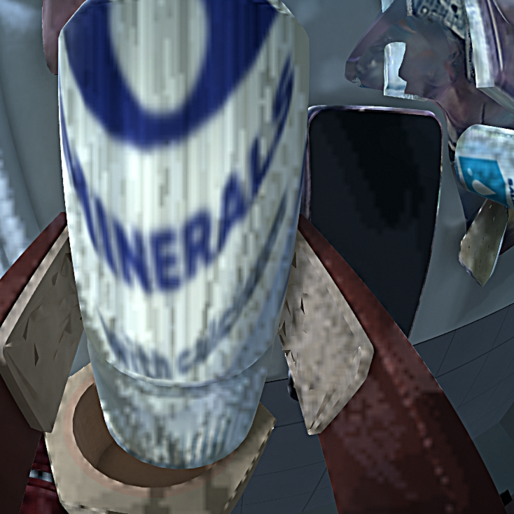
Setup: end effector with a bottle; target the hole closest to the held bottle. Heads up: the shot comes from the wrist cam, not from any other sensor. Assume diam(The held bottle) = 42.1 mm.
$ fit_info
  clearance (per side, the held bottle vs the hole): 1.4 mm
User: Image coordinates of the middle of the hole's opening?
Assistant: [152, 416]
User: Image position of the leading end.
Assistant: [179, 407]
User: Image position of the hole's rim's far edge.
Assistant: [154, 362]
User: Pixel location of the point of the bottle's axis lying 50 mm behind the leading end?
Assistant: [182, 245]
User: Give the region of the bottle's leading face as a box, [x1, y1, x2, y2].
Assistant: [106, 359, 251, 471]
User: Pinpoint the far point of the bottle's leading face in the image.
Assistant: [176, 359]
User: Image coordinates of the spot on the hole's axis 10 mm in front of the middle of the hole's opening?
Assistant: [151, 394]
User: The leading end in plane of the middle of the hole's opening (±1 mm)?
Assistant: yes
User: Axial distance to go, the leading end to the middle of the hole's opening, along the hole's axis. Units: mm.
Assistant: 0.4 mm
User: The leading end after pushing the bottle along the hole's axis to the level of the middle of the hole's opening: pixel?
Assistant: [179, 408]
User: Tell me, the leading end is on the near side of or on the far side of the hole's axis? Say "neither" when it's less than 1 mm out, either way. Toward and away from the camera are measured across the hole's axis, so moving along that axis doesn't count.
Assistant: far side
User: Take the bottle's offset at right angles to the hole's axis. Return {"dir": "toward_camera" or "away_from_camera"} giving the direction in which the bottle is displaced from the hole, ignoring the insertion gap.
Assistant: {"dir": "away_from_camera"}
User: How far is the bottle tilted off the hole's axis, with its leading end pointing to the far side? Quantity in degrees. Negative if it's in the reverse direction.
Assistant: 0
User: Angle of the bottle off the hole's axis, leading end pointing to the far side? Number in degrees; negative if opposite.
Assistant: 0
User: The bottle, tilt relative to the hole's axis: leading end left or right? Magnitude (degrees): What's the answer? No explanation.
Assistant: right, 1°
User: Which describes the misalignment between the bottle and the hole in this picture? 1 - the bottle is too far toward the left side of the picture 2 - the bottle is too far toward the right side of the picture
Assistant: 2
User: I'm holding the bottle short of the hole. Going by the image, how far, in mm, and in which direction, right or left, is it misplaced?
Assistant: 7.5 mm, right
